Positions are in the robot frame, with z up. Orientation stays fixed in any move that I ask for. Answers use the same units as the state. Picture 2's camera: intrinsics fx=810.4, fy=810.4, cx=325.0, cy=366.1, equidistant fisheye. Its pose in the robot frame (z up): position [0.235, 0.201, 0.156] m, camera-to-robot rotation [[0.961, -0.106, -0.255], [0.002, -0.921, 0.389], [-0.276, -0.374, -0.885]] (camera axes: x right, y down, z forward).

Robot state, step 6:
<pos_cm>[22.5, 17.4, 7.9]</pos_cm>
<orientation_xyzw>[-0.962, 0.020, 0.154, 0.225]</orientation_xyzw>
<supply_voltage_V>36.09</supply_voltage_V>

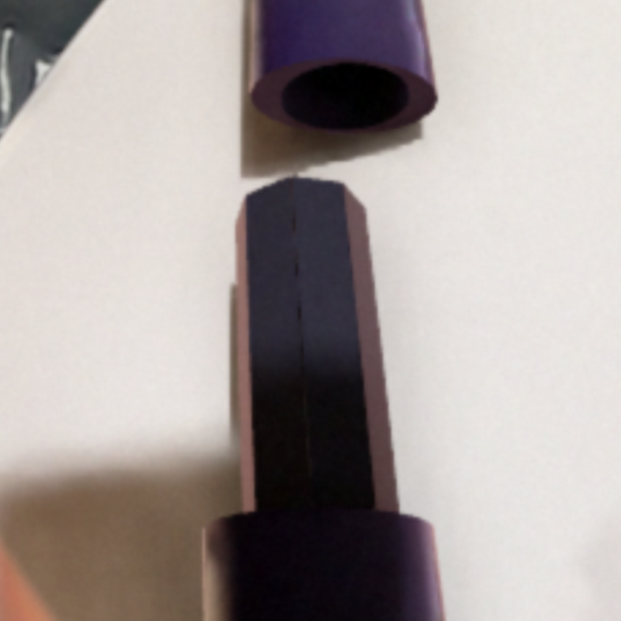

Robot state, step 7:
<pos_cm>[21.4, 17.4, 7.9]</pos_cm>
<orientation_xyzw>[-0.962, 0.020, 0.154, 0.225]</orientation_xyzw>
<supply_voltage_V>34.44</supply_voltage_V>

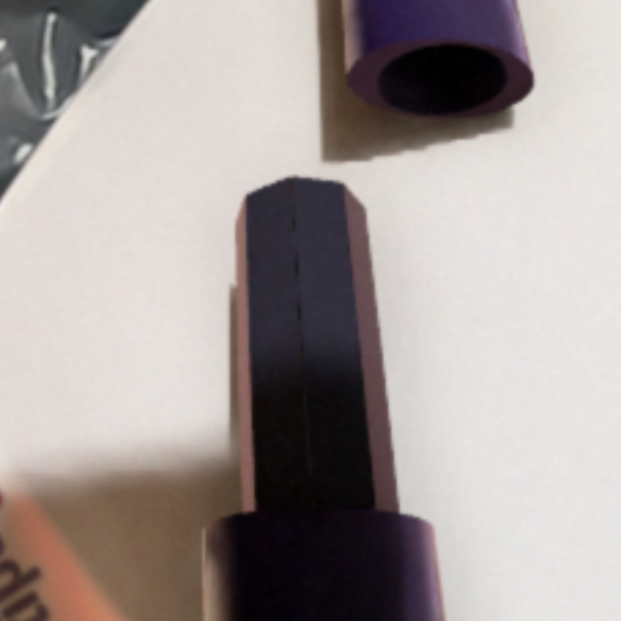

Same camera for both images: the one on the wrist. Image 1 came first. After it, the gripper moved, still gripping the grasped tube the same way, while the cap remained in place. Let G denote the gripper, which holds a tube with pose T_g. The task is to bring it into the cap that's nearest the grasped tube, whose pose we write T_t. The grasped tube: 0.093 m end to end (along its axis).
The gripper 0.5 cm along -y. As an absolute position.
[21.4, 16.9, 7.9]
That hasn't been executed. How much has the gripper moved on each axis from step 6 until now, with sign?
[-1.1, 0.0, 0.0]
